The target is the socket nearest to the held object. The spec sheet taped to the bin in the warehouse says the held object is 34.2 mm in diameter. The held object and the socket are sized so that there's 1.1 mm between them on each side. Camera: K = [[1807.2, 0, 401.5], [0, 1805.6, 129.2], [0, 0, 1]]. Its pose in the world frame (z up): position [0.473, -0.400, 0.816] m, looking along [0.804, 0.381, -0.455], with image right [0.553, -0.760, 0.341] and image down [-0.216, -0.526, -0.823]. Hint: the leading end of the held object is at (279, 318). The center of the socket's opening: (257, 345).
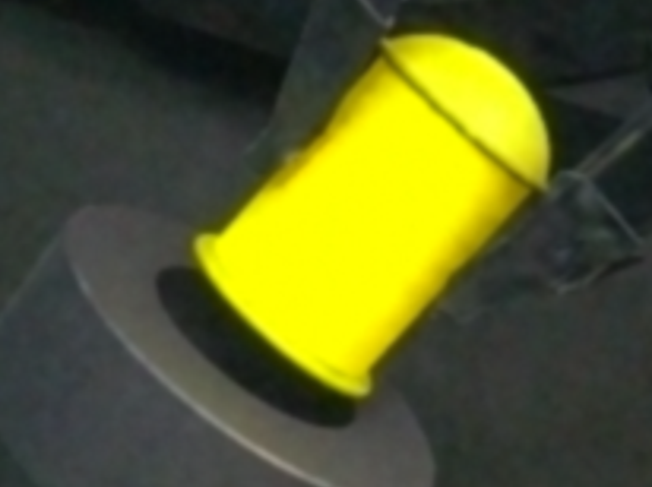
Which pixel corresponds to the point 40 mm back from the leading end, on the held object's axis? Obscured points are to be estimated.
(459, 119)
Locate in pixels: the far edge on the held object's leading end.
(293, 299)
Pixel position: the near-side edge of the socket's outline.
(230, 379)
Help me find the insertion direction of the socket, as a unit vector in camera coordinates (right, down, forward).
[-0.60, 0.78, 0.19]
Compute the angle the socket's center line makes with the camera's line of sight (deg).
71 degrees
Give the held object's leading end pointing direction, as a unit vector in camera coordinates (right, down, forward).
[-0.67, 0.74, 0.09]
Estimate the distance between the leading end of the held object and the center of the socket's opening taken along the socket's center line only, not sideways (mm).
5 mm
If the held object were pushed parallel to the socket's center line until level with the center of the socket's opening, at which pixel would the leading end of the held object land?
(257, 346)
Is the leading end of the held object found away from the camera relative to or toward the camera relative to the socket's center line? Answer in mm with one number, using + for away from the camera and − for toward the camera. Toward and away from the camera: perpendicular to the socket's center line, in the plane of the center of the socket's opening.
0
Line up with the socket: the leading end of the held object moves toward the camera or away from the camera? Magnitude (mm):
0 mm
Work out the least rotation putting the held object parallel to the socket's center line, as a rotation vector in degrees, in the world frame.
[-2, -7, 0]
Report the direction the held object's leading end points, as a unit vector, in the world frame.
[-0.45, 0.15, -0.88]
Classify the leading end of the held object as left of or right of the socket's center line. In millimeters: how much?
0 mm
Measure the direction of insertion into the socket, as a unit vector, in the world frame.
[-0.34, 0.12, -0.93]
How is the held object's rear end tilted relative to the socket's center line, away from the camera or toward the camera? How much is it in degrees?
away, 6 degrees
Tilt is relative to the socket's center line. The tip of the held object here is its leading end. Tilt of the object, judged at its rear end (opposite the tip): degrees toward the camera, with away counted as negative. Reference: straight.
-6°
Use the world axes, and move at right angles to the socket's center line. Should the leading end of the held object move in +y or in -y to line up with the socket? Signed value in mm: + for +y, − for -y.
0
